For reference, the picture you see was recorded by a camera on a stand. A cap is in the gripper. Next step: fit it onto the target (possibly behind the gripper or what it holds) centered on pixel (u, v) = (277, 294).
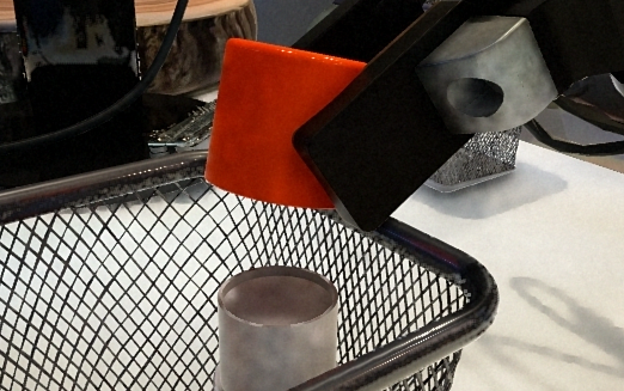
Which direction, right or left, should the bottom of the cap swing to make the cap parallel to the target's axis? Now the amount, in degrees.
Right, 10 degrees
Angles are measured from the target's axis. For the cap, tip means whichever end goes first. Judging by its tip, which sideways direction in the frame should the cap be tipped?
Right
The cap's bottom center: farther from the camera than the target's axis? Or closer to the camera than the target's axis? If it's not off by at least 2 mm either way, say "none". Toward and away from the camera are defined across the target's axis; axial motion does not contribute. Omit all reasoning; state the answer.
none
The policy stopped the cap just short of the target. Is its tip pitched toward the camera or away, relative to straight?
Its tip is pitched toward the camera.
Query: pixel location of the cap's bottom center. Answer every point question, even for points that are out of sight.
(277, 189)
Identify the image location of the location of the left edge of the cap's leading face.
(204, 176)
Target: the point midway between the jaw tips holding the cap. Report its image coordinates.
(284, 168)
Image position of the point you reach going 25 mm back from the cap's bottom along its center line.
(302, 52)
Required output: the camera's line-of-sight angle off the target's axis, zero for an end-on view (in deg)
59 degrees
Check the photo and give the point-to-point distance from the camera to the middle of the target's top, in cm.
15.0 cm
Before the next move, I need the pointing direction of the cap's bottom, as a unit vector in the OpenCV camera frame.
[-0.18, 0.96, 0.21]
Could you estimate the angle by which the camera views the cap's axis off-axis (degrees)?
79 degrees
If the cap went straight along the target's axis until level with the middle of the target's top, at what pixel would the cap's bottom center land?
(277, 292)
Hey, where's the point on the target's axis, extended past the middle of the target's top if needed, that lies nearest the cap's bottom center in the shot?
(278, 190)
